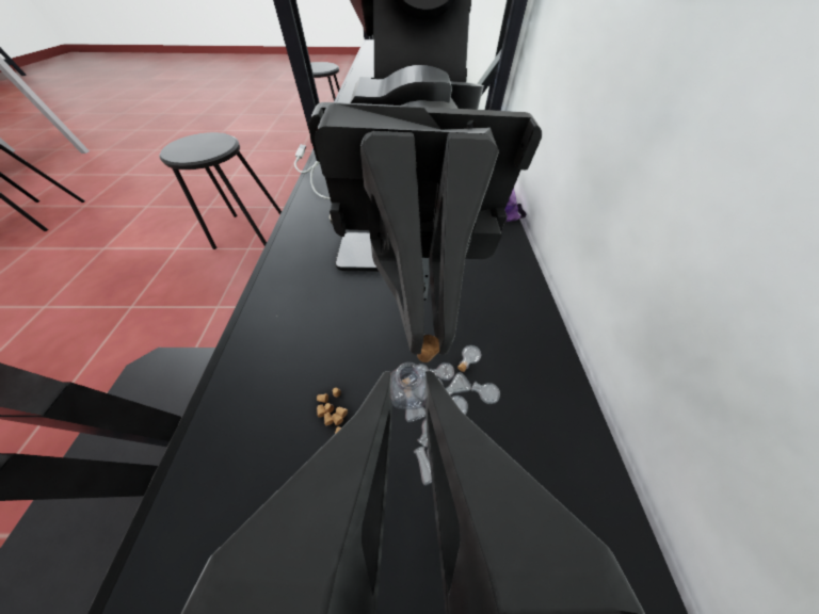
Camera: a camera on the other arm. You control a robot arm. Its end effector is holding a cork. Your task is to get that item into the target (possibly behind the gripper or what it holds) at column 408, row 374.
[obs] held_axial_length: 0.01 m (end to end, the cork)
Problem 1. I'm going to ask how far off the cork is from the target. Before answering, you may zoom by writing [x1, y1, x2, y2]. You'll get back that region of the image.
[370, 310, 480, 420]
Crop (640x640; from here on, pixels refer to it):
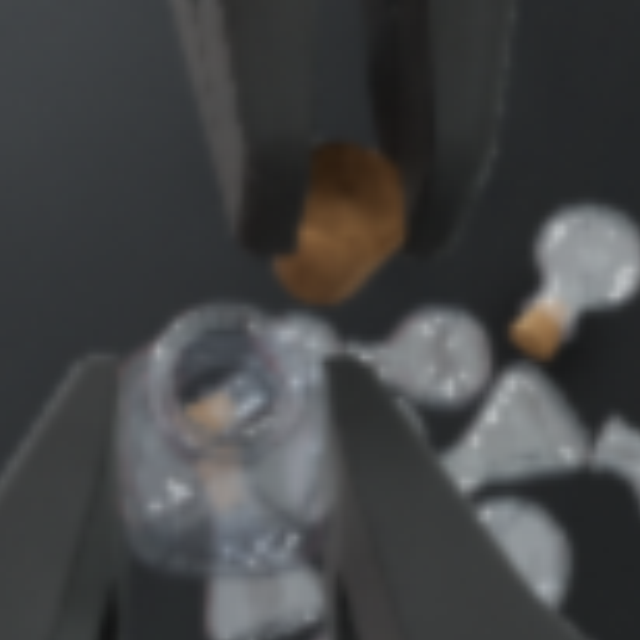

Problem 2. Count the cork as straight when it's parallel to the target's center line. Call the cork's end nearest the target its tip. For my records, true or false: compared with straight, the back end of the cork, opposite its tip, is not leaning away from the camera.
False

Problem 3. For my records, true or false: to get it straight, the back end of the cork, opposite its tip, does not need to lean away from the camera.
True

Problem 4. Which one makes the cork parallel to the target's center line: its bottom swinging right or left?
Right

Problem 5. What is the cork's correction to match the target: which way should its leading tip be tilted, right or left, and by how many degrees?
Right, 11 degrees

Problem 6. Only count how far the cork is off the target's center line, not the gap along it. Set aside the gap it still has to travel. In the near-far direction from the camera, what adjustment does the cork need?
Move it nearer the camera.

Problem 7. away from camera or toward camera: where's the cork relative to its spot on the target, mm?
away from camera, 6.4 mm
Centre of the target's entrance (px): (226, 373)
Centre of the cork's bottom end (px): (313, 274)
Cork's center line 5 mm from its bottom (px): (334, 232)
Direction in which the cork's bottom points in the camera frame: [-0.22, 0.66, 0.72]
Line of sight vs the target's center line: 21°
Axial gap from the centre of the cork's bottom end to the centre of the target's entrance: 2.0 mm
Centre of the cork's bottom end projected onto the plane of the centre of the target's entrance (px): (312, 286)
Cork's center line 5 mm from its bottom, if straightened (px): (318, 240)
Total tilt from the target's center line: 14°
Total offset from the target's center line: 8.1 mm
